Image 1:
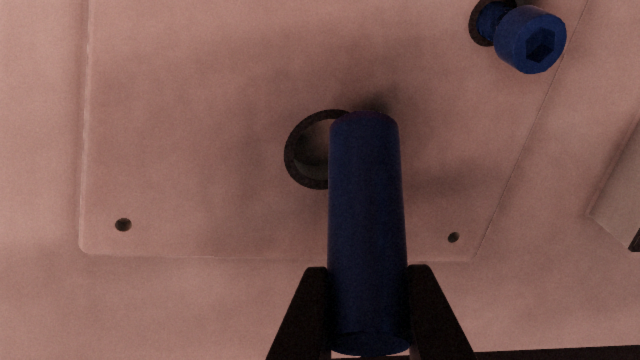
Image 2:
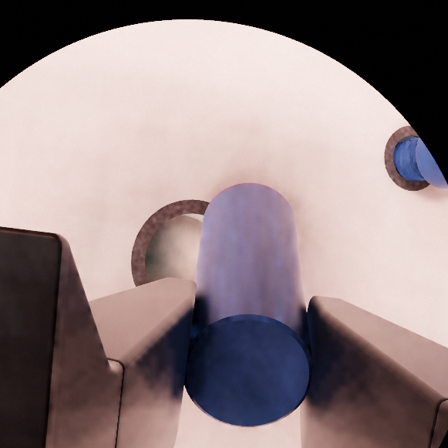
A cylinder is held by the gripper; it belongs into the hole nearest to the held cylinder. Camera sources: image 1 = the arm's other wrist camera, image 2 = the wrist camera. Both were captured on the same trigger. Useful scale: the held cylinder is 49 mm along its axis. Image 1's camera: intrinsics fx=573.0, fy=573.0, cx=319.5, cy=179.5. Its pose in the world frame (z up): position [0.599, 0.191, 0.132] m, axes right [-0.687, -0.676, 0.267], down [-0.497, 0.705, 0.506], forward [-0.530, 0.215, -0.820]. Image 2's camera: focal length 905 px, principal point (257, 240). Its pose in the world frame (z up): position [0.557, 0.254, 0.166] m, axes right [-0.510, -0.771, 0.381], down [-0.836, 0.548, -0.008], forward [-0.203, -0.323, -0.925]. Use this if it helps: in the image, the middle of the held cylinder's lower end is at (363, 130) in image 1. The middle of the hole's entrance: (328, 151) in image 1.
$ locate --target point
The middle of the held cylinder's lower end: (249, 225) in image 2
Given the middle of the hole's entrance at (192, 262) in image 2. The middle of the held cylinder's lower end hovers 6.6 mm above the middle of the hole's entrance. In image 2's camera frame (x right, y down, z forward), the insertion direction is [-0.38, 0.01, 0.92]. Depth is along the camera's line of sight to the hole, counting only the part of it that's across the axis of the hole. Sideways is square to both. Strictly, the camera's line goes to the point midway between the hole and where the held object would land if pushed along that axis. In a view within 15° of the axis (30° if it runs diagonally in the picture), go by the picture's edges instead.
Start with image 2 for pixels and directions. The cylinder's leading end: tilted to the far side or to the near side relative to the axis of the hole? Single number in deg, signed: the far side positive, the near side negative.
+22
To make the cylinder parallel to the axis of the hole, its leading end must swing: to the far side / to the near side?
near side
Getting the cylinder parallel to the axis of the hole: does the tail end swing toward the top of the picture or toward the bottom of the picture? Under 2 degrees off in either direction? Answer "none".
up
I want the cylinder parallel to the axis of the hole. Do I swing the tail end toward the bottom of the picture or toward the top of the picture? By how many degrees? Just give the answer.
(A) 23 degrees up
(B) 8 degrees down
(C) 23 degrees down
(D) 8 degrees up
A
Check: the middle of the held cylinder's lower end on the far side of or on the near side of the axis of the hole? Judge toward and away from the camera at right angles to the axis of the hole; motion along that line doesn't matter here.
far side
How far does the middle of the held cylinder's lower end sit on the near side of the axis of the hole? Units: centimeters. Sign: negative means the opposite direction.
-0.81
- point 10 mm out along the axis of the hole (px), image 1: (340, 171)
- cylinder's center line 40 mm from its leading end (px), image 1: (368, 298)
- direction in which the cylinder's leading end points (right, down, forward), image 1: [0.02, -0.85, 0.52]
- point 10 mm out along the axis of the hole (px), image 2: (211, 263)
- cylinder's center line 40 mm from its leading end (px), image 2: (249, 338)
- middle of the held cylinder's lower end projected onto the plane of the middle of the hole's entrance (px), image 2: (235, 226)
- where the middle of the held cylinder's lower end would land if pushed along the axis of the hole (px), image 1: (354, 118)
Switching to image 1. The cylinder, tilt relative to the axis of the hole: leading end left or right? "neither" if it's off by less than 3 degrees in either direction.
right
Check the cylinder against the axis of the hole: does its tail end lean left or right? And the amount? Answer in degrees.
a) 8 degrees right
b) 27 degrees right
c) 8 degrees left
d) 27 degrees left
d
